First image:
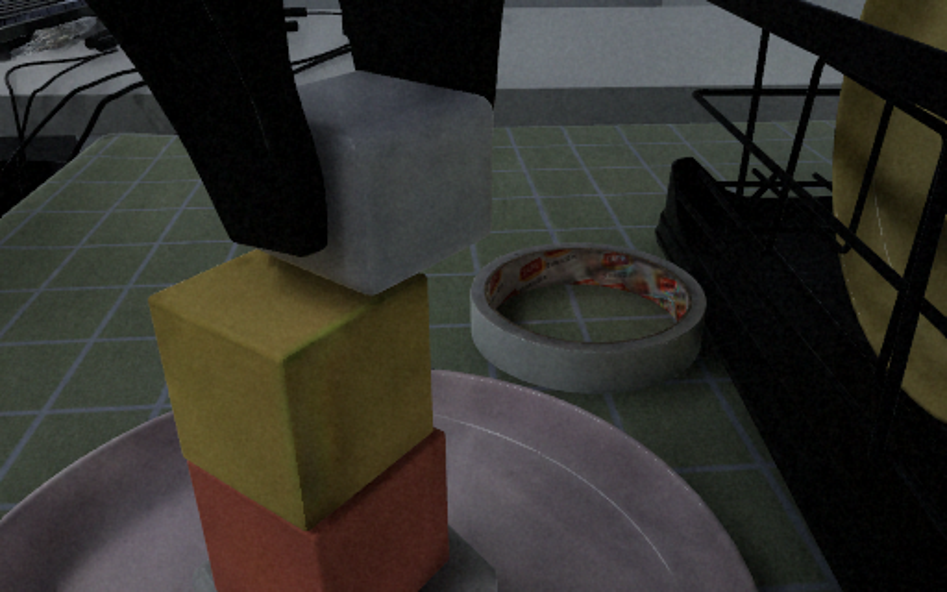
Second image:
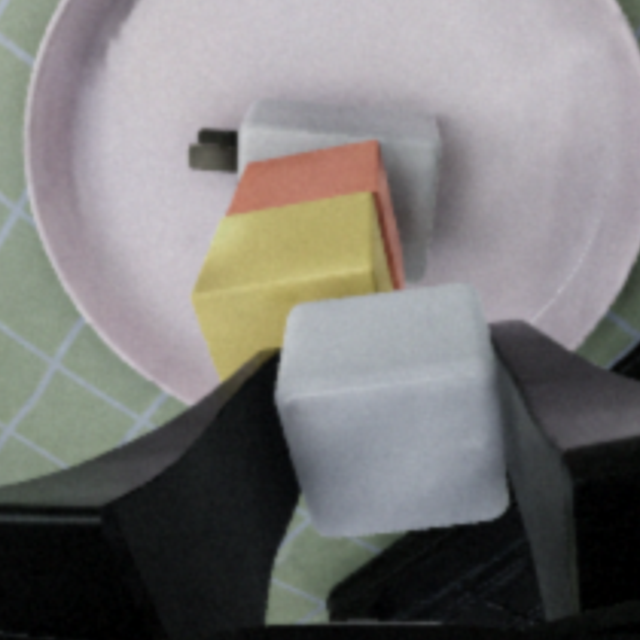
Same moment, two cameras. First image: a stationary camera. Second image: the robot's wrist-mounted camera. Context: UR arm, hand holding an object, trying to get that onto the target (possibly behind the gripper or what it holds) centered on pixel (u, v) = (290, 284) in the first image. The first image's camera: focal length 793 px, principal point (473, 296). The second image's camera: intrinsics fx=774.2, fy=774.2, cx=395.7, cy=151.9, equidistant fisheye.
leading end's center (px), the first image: (369, 243)
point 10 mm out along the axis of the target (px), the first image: (283, 230)
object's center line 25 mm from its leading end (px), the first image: (360, 108)
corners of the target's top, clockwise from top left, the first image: (143, 295), (295, 229), (430, 273), (283, 359)
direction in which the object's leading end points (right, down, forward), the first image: [0.00, 0.88, 0.48]
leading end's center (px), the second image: (394, 365)
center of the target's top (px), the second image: (300, 360)
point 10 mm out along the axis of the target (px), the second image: (296, 393)
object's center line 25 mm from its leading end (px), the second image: (398, 459)
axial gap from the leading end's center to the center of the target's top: 2 mm
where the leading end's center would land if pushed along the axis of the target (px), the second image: (394, 359)
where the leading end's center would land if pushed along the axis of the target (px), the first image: (370, 254)
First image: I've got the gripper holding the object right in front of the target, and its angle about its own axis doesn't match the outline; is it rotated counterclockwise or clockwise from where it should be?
It's rotated 3° clockwise from where it should be.
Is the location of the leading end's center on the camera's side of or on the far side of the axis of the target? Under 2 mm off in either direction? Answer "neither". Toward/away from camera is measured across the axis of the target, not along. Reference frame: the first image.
far side
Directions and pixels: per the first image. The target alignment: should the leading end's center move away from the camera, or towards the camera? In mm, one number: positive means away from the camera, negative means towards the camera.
-9
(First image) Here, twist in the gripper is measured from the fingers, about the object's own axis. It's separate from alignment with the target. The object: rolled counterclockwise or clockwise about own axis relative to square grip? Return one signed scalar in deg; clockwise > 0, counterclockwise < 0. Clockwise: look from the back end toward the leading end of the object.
1
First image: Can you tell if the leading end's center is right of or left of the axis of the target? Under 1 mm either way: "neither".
right
